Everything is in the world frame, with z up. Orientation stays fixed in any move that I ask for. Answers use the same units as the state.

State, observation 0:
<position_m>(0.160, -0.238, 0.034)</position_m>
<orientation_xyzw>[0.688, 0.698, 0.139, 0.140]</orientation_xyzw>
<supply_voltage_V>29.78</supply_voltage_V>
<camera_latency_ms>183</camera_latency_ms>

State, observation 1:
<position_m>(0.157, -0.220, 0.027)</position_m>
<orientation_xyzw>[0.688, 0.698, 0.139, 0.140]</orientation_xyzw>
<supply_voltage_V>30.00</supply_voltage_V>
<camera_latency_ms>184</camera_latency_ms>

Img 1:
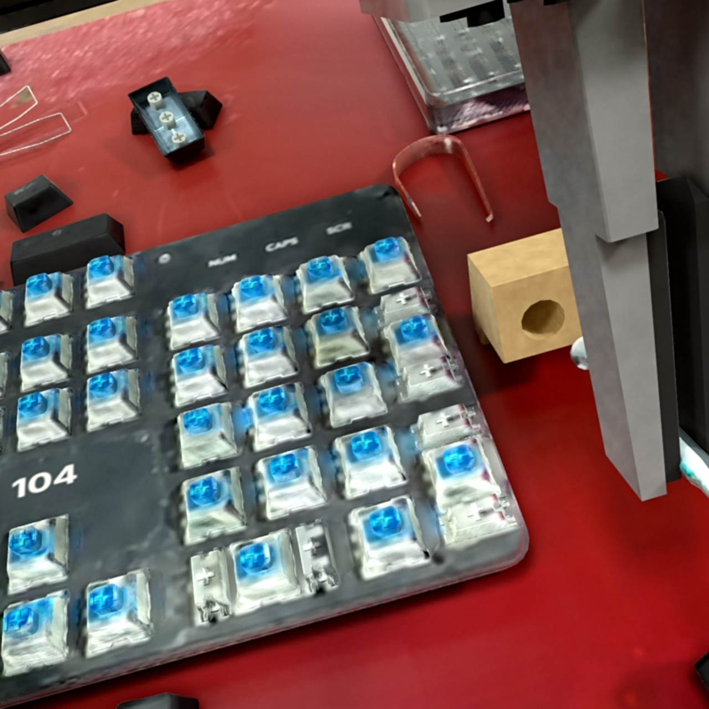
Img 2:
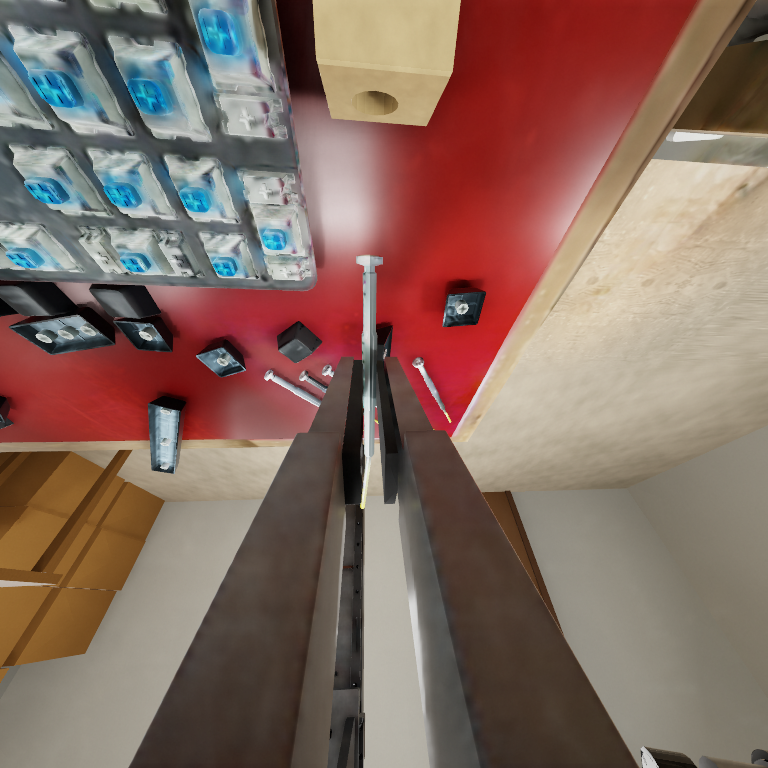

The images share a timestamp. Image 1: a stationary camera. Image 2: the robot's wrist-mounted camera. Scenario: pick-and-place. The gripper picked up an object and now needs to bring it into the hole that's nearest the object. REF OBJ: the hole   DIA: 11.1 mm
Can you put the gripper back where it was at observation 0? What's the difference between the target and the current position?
(0.003, -0.018, 0.007)
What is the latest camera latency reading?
184 ms
